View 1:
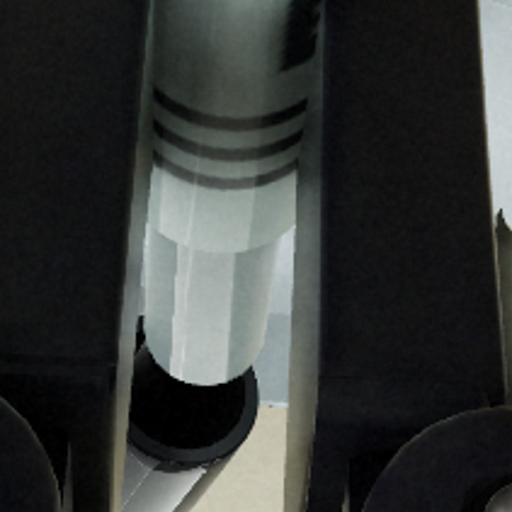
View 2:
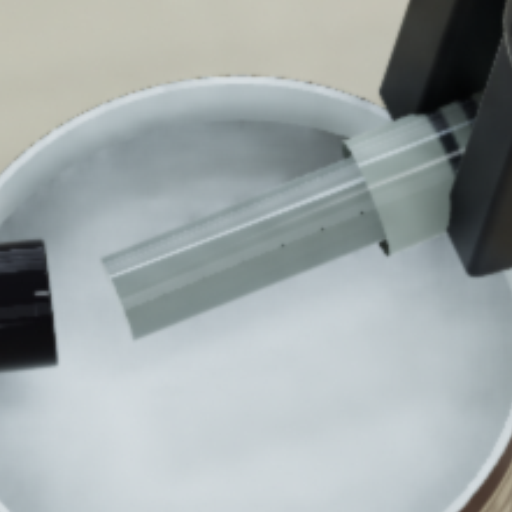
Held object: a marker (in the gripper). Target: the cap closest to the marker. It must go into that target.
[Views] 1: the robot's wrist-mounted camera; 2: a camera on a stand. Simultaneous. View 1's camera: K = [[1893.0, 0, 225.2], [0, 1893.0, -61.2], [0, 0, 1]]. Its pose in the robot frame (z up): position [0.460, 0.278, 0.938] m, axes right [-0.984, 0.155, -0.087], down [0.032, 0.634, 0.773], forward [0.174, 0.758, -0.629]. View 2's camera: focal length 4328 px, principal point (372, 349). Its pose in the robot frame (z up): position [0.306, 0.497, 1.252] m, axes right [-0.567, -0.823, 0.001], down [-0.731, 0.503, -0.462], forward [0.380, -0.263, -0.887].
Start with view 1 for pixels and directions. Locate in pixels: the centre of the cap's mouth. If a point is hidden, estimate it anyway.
(181, 384)

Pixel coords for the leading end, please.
(204, 327)

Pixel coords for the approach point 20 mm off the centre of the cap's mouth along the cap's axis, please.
(265, 262)

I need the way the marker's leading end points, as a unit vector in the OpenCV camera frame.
[-0.05, 0.56, 0.83]

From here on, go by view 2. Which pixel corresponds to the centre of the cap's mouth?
(51, 302)

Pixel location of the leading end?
(117, 300)

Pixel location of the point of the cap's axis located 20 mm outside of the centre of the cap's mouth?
(252, 279)

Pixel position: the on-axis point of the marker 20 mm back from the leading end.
(302, 224)

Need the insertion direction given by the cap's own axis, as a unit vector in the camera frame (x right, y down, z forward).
[-0.99, 0.12, -0.08]

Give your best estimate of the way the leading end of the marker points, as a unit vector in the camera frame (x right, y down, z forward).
[-0.92, 0.38, -0.10]

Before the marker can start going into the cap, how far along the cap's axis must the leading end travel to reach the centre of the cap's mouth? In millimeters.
6.5 mm

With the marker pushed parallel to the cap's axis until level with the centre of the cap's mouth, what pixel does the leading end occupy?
(52, 307)

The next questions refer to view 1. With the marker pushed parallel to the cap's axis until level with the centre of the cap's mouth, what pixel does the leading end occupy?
(179, 364)

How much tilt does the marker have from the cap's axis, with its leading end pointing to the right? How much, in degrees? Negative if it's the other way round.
+15

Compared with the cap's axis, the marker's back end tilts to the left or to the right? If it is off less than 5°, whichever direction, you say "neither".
left

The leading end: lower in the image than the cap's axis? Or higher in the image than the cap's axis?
higher

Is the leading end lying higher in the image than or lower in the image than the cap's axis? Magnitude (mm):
higher, 1.6 mm

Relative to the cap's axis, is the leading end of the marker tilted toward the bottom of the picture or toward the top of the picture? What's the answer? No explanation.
up

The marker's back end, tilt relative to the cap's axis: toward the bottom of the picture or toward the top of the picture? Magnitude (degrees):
down, 4°
